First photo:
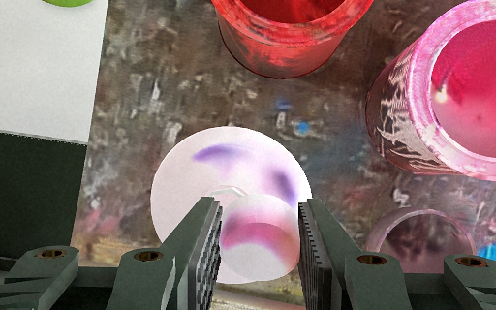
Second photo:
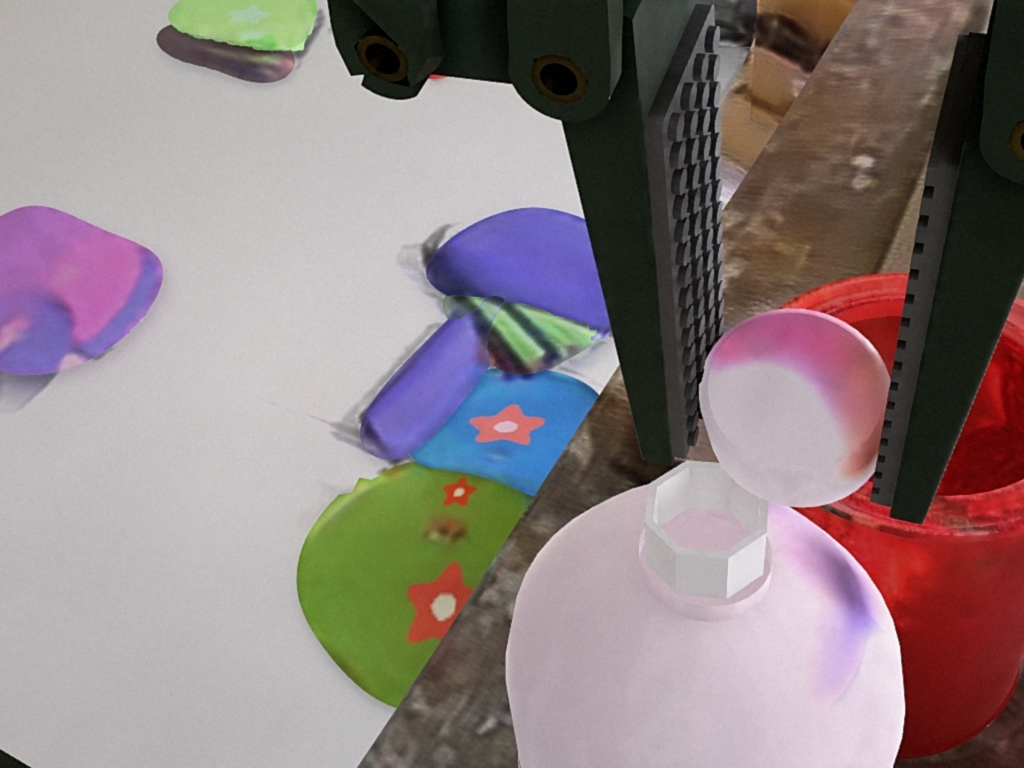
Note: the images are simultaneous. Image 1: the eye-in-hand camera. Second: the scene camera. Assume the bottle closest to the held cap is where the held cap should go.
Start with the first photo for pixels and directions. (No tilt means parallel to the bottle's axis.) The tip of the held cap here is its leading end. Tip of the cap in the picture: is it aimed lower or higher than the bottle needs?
higher

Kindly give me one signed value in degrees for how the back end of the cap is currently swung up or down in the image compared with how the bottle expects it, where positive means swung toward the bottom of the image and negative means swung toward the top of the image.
+27°

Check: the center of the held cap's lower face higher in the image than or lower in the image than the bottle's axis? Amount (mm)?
lower, 0.6 mm

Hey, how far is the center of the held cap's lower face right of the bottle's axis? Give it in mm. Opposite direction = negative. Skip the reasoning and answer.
13.7
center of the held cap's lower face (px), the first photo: (259, 225)
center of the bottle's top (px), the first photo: (226, 215)
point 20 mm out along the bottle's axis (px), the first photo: (222, 221)
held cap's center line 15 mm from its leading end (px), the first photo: (259, 251)
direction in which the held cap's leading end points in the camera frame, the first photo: [0.03, -0.44, 0.90]
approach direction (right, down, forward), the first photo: [0.02, 0.01, 1.00]
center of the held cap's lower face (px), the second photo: (795, 422)
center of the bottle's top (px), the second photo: (706, 507)
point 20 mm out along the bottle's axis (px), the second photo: (709, 431)
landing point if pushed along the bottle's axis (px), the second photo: (784, 527)
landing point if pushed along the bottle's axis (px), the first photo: (259, 217)
